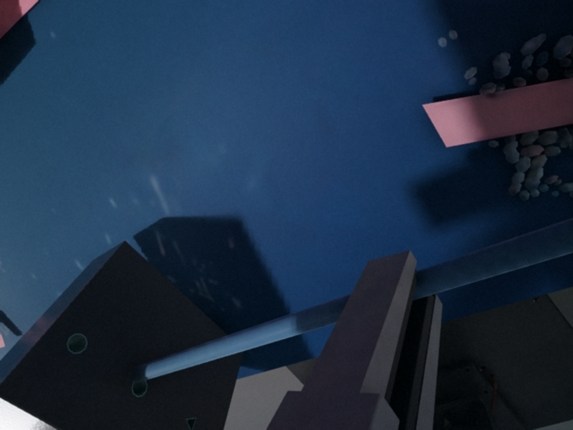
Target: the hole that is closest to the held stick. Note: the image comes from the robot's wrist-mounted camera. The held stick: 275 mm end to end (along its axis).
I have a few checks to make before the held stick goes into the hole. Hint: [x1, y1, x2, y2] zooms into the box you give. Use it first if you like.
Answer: [90, 320, 190, 420]
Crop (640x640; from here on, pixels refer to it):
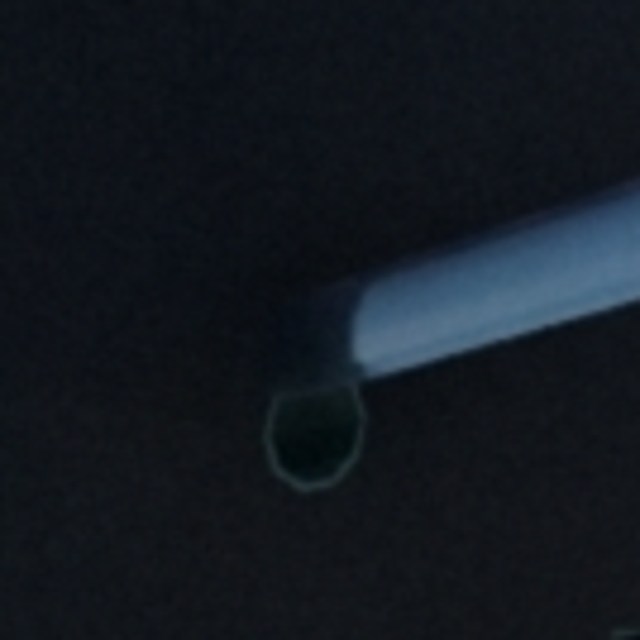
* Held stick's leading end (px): [297, 347]
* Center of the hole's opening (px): [316, 426]
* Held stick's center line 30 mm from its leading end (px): [547, 268]
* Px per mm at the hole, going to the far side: 12.3
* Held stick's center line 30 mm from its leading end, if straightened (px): [575, 254]
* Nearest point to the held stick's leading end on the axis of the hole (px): [339, 419]
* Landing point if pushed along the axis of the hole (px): [275, 355]
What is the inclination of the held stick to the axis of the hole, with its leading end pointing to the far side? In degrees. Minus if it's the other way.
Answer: +5
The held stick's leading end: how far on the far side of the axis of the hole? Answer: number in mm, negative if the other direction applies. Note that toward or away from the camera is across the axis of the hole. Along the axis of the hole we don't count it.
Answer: -2.6
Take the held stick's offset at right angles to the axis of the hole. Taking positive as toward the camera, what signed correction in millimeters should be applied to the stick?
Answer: -2.6 mm
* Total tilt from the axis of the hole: 5°
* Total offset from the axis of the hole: 6.3 mm
